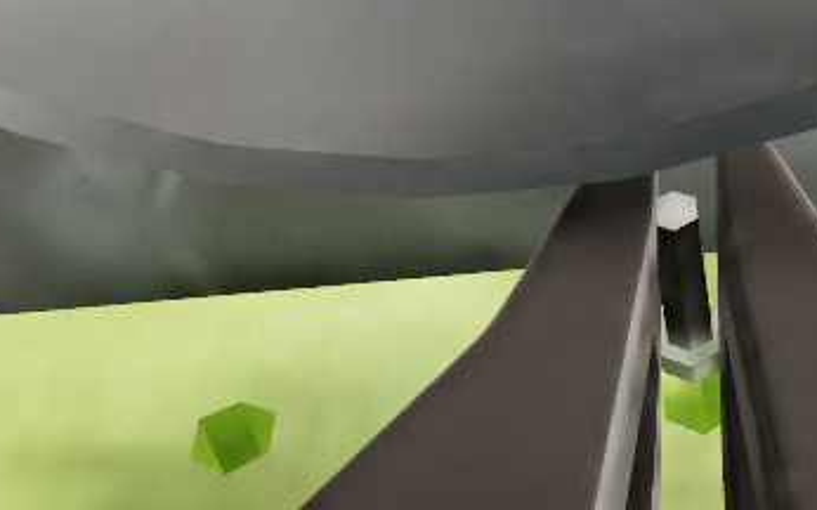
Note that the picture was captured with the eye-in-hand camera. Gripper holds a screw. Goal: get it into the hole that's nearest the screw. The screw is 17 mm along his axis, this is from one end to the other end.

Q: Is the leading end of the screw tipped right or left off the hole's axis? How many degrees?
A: right, 1°

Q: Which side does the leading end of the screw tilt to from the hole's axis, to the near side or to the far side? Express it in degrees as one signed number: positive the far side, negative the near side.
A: -1

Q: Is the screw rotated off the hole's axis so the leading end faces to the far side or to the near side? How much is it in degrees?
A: near side, 1°

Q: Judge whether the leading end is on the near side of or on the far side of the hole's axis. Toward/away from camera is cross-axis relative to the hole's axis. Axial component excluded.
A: near side

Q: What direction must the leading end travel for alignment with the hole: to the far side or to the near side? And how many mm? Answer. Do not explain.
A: far side, 3 mm

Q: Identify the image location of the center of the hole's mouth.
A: (701, 397)

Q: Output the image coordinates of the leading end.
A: (693, 355)

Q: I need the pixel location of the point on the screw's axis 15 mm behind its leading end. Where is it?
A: (674, 224)

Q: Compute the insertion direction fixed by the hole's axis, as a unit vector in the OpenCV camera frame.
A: [0.09, 0.79, 0.61]

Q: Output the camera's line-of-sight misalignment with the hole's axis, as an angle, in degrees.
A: 35°

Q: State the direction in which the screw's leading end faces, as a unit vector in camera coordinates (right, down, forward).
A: [0.11, 0.79, 0.60]

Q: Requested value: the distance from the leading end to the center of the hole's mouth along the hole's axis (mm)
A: 10 mm

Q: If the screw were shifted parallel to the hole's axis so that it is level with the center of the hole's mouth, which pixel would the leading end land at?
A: (701, 429)
